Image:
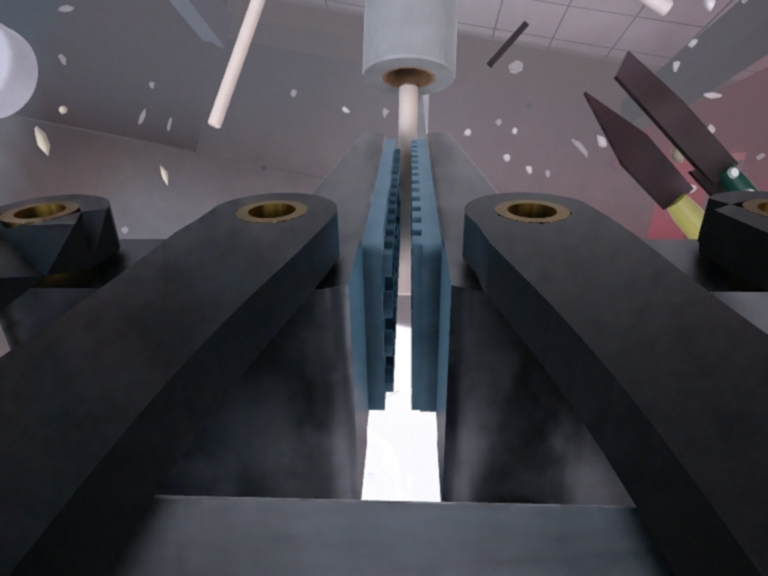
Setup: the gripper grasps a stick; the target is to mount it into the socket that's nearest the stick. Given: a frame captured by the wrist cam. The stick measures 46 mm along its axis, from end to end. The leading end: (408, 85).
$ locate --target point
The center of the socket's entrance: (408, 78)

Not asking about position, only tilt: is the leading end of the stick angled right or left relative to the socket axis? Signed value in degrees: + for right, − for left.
-1
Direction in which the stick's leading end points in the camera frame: [0.02, -1.00, -0.01]
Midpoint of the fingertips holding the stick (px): (405, 193)
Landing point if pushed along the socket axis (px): (408, 85)
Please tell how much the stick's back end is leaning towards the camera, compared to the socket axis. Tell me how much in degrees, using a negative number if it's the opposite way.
-2
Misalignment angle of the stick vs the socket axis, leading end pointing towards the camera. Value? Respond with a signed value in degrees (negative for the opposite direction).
2
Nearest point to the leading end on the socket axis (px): (408, 79)
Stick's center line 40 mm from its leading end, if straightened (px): (402, 267)
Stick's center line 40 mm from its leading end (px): (405, 267)
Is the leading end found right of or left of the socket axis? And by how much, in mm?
Right, 0.1 mm
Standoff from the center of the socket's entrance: 0.2 mm
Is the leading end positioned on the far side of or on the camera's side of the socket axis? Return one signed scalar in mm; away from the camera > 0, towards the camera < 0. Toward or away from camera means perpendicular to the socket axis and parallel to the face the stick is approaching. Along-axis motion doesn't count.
3.5
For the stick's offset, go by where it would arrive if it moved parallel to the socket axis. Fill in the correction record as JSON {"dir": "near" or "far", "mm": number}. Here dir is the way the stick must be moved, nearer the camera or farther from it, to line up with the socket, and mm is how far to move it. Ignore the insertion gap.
{"dir": "near", "mm": 3.5}
